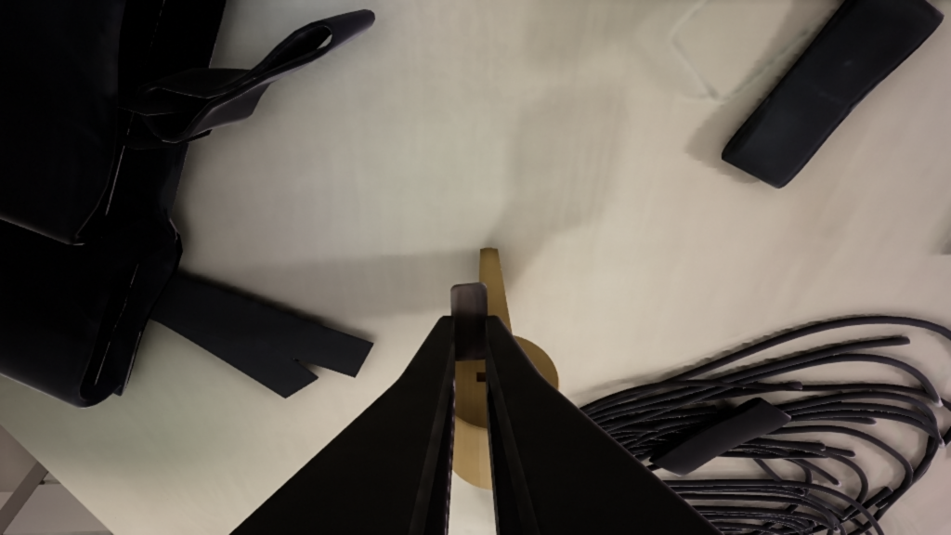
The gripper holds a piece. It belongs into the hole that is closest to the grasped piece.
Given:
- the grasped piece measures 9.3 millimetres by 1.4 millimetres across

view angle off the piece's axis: 58°
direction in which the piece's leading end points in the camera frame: [0.03, 0.93, 0.36]
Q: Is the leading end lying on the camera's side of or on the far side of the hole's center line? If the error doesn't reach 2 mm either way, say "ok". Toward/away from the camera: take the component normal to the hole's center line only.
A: camera's side
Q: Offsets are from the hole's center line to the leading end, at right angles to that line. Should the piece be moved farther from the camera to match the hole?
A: Yes
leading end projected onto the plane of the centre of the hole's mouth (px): (471, 392)
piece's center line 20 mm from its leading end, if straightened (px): (467, 298)
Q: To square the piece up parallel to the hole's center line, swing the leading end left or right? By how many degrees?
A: left, 1°
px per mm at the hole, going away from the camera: 2.9
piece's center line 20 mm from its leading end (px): (467, 284)
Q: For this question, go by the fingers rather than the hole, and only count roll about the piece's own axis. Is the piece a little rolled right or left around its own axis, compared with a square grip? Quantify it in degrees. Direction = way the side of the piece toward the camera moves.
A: right, 2°
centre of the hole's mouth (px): (497, 376)
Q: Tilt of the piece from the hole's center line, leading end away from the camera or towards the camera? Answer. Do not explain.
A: towards
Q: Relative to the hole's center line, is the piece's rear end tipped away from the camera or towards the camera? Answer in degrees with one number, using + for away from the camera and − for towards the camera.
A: 16
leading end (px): (470, 359)
